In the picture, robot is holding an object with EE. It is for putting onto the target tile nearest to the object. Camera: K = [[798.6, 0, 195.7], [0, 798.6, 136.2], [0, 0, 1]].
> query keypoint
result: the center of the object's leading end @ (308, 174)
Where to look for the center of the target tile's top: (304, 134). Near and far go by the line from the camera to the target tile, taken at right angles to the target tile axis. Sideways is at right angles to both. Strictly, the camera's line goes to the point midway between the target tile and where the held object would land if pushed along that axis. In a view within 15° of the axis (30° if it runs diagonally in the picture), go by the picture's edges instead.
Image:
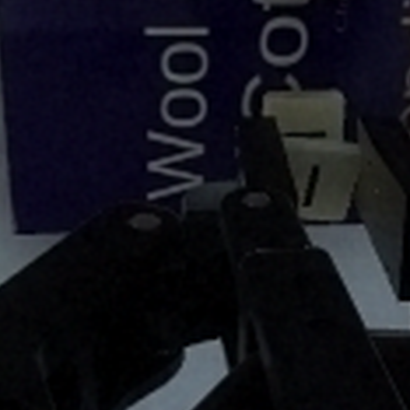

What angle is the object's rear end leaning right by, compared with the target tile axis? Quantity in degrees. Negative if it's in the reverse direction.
-9
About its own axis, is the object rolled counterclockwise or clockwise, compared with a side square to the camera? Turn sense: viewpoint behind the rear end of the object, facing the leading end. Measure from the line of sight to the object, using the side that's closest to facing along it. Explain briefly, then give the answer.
Across its leading end, its midline runs from (265, 170) to (351, 178)
Square to the camera, that would run from (265, 183) to (351, 165)
So it's rolled about 22° clockwise
Answer: clockwise
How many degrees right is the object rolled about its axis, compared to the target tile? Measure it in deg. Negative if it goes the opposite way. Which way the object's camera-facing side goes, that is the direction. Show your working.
Across its leading end, its midline runs from (265, 170) to (351, 178)
Matched to the target tile, that would run from (264, 174) to (351, 174)
So it's rolled about 7° right
Answer: 7
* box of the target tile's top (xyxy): [262, 95, 347, 172]
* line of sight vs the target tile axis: 28 deg
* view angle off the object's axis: 37 deg
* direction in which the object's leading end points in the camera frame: [-0.02, -0.55, 0.83]
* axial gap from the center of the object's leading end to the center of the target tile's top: 16.5 mm
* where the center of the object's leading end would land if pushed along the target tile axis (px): (292, 142)
